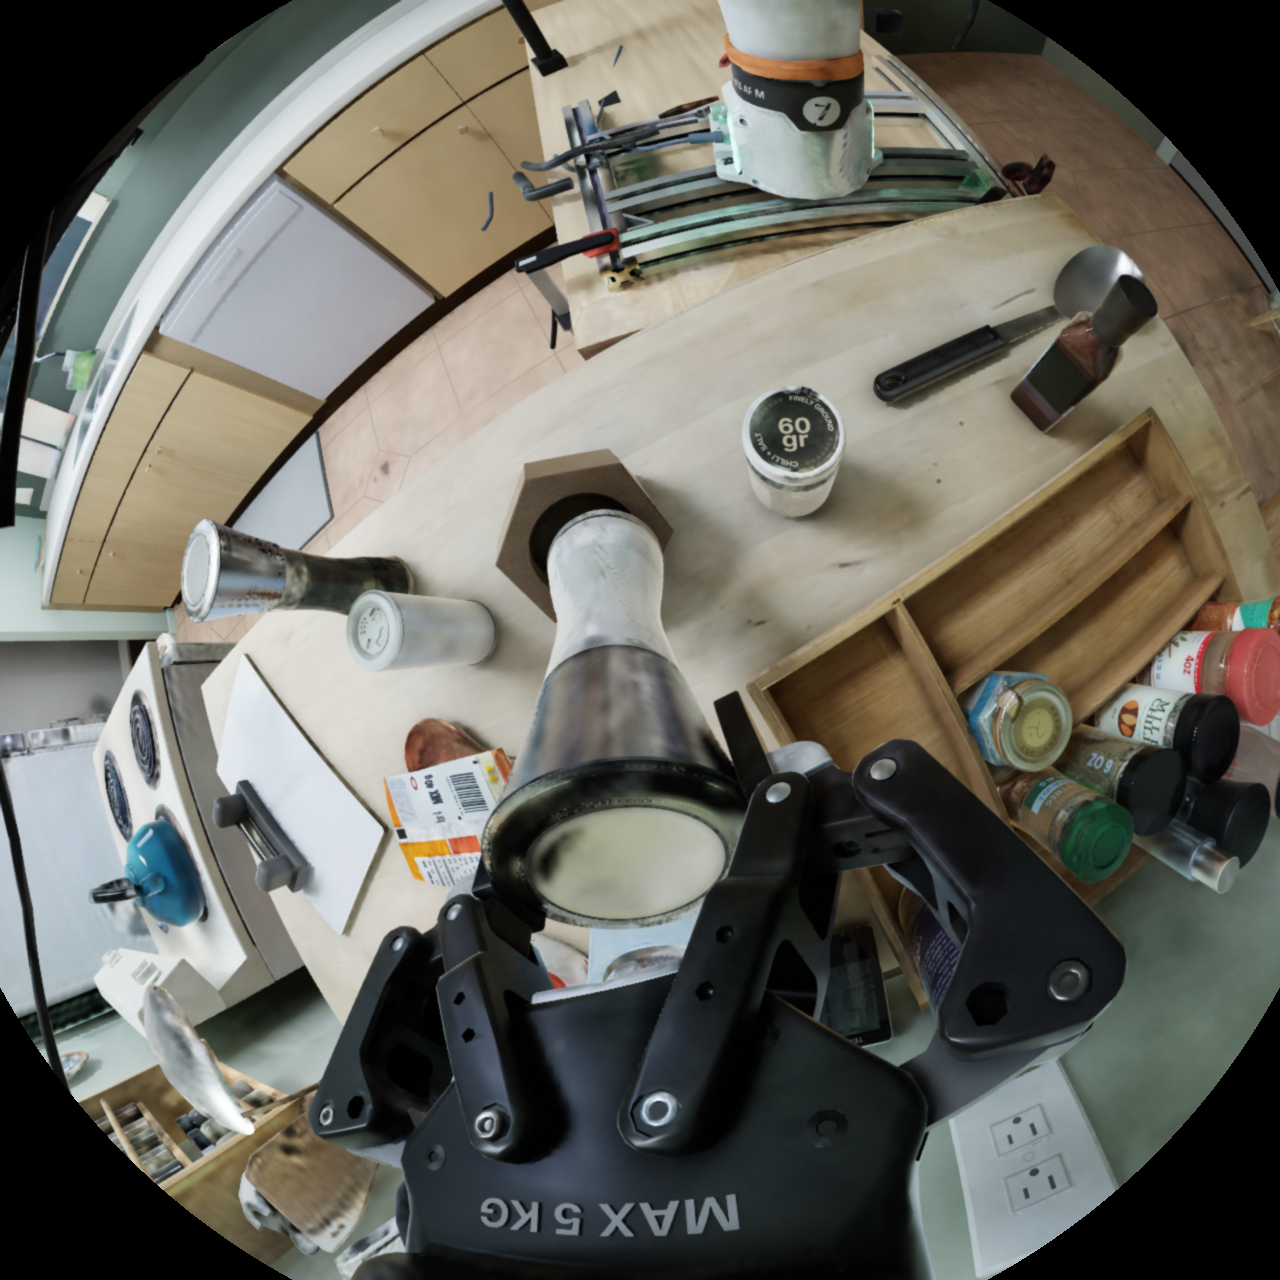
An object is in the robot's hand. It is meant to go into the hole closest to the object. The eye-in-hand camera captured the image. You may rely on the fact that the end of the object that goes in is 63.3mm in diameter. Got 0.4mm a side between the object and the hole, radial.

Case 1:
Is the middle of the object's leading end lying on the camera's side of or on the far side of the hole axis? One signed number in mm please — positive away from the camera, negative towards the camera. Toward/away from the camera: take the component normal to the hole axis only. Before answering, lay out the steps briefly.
Leading end at [605, 565], hole at [585, 547]
Gap along the axis ≈ 16.6 mm
Pushed straight in, it lands at [600, 554]
Its miss has a component of 11.6 px away from the camera
Scale that way ≈ 1.6 px/mm
Offset = 11.6 / 1.6 = 7.2 mm
=> 7.2

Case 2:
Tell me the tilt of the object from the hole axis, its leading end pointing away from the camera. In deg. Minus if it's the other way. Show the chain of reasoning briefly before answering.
Leading end at [605, 565]
50 mm back along its center line: [607, 604]
If it were straight, that would be at [622, 609]
The difference has a component of 10.0 px towards the camera
At about 1.9 px/mm, that's 10.0 / 1.9 = 5.3 mm
Its tail end leans asin(5.3 / 50) = 6° that way, so its leading end points away from the camera
=> 6

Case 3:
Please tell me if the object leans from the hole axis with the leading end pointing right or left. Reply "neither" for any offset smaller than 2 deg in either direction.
Right
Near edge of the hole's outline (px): [566, 496]
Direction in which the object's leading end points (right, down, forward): [-0.08, -0.48, 0.87]
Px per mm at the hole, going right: 1.8
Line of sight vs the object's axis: 20 deg
